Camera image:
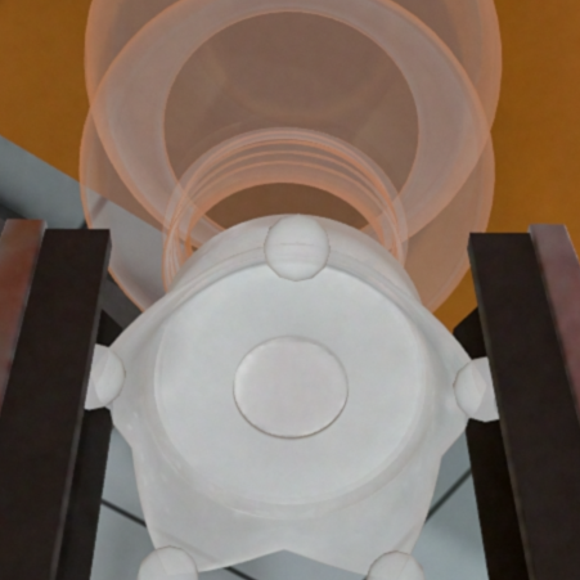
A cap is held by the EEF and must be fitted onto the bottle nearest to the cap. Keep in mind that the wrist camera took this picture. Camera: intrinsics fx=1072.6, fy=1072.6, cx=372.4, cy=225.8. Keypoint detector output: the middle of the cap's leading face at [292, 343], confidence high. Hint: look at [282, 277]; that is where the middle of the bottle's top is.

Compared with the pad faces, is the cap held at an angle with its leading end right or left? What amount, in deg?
Right, 2°
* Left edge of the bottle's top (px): [161, 272]
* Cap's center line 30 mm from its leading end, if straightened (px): [287, 480]
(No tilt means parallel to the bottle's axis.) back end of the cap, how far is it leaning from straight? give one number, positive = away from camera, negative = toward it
-9°
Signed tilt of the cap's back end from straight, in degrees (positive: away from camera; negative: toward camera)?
-9°
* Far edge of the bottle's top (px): [277, 377]
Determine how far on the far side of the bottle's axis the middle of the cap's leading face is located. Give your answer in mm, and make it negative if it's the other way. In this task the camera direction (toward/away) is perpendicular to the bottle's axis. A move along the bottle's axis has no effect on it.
2
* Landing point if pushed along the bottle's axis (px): [294, 289]
